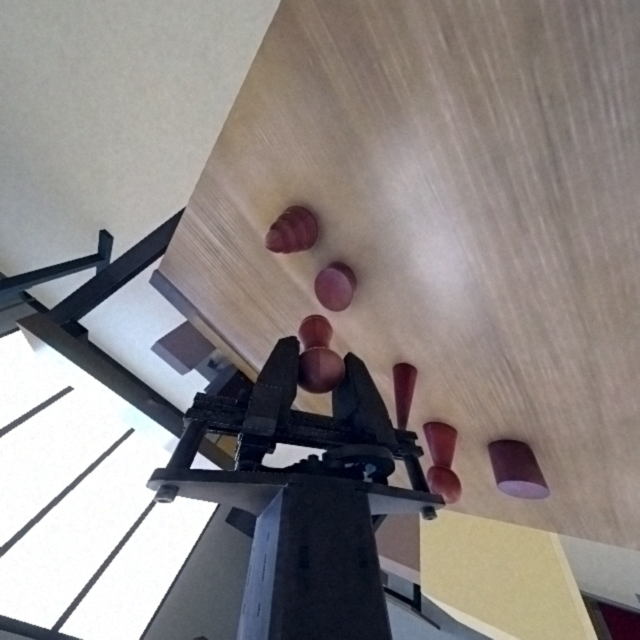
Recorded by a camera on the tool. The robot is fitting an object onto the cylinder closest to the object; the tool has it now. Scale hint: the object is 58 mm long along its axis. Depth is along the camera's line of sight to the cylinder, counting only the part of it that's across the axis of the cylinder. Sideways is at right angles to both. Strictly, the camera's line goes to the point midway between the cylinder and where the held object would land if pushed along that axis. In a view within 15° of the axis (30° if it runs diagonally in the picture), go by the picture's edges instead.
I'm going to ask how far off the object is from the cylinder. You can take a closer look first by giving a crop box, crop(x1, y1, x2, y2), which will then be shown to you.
crop(200, 200, 390, 390)
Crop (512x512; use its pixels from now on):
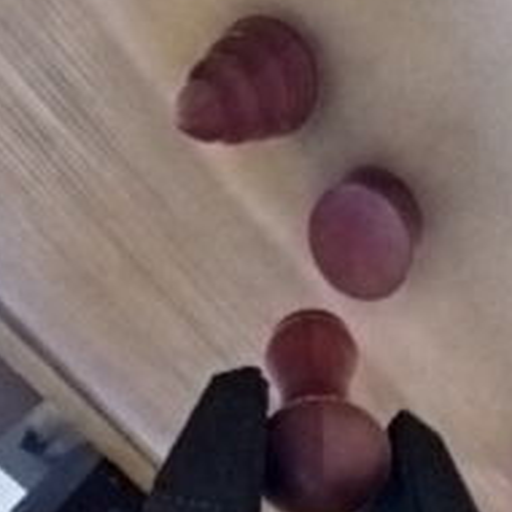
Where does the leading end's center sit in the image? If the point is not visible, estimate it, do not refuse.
[310, 344]
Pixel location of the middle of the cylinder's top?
[356, 247]
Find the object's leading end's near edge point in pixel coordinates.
[327, 309]
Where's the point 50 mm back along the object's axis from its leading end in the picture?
[322, 473]
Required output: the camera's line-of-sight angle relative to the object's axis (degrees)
31°
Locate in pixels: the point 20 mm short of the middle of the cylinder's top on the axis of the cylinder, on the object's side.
[335, 280]
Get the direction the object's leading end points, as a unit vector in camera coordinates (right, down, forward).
[-0.07, -0.48, 0.88]
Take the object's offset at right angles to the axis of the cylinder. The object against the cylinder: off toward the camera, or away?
away
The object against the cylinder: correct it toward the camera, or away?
toward the camera
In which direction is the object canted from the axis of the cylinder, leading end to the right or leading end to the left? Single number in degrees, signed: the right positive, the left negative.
-18
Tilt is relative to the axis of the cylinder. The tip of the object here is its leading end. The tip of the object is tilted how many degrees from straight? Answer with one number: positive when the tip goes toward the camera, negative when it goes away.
-20°
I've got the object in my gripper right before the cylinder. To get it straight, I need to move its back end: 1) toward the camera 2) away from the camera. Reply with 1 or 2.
2
